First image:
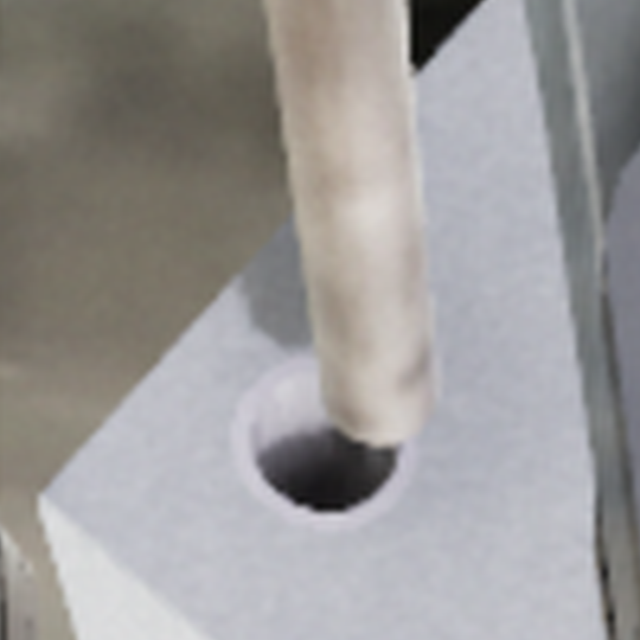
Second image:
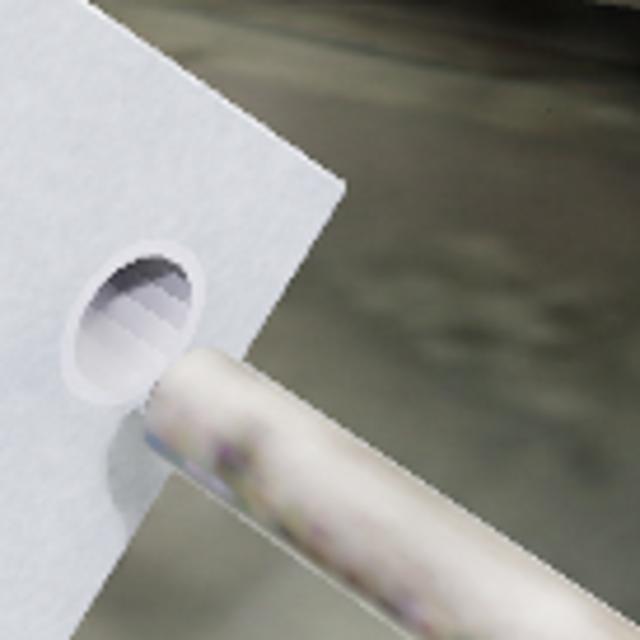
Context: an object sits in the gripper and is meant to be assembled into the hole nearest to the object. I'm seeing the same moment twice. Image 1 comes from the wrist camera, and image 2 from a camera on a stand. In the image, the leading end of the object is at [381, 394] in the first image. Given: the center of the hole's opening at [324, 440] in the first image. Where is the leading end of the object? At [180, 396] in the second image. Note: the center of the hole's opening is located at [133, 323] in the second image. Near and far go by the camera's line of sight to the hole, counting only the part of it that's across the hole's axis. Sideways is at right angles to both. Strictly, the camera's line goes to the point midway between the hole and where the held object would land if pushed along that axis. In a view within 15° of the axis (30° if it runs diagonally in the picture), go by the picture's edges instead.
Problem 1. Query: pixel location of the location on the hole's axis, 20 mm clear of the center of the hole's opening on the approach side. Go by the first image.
[300, 286]
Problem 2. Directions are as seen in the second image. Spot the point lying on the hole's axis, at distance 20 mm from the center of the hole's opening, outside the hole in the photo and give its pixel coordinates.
[370, 482]
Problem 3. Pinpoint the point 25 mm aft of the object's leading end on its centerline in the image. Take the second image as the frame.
[507, 621]
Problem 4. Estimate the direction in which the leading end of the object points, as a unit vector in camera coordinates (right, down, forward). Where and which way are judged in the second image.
[-0.68, -0.44, 0.59]
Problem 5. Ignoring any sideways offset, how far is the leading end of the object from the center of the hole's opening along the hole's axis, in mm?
8.5 mm
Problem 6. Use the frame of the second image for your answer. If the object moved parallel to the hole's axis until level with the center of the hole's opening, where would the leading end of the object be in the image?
[83, 329]
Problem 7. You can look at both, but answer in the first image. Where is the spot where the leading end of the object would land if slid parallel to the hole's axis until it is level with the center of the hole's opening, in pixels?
[389, 457]
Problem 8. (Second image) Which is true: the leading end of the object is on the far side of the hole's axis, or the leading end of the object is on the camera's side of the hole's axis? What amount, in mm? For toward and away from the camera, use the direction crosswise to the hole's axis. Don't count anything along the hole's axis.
Camera's side, 3.7 mm
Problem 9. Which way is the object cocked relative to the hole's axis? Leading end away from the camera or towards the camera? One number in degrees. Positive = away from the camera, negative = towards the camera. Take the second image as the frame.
-1
